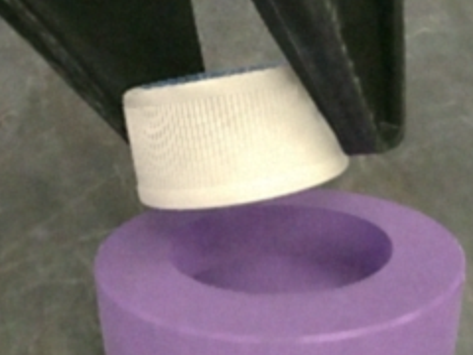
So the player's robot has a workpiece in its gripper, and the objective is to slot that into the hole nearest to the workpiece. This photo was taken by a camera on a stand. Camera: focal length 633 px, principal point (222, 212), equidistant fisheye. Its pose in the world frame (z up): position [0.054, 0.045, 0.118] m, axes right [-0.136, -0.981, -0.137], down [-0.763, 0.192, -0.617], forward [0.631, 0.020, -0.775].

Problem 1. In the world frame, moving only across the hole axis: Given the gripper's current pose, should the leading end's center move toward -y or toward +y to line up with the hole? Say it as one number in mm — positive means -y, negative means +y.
4.6

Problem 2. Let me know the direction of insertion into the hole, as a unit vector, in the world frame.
[-0.51, 0.15, -0.85]

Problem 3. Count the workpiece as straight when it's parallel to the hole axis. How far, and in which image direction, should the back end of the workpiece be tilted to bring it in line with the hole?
8° to the right

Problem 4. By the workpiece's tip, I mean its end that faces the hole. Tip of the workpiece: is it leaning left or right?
Right.
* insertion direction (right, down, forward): [0.04, 0.94, 0.34]
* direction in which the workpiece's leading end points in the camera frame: [0.17, 0.95, 0.25]

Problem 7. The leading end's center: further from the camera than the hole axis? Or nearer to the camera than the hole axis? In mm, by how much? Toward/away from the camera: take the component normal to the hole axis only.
3.2 mm further

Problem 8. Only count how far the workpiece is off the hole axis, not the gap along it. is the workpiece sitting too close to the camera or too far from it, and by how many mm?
too far from the camera, 3.2 mm
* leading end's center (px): (243, 178)

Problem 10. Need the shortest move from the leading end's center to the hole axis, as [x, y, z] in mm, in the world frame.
[-3.5, -4.6, 1.3]

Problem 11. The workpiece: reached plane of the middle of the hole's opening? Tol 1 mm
no

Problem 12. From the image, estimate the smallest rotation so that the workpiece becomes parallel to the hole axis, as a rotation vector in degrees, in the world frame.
[6, -5, -5]

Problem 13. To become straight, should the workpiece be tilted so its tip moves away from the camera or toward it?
It should be tilted so its tip moves away from the camera.

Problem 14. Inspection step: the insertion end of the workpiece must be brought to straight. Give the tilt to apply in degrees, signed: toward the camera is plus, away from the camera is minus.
-5°
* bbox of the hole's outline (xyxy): [165, 205, 393, 294]
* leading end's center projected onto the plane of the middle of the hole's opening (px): (245, 235)
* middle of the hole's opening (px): (279, 242)
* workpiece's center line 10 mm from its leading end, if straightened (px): (241, 110)

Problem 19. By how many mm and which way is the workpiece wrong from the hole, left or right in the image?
5.0 mm left
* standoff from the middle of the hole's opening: 8.9 mm
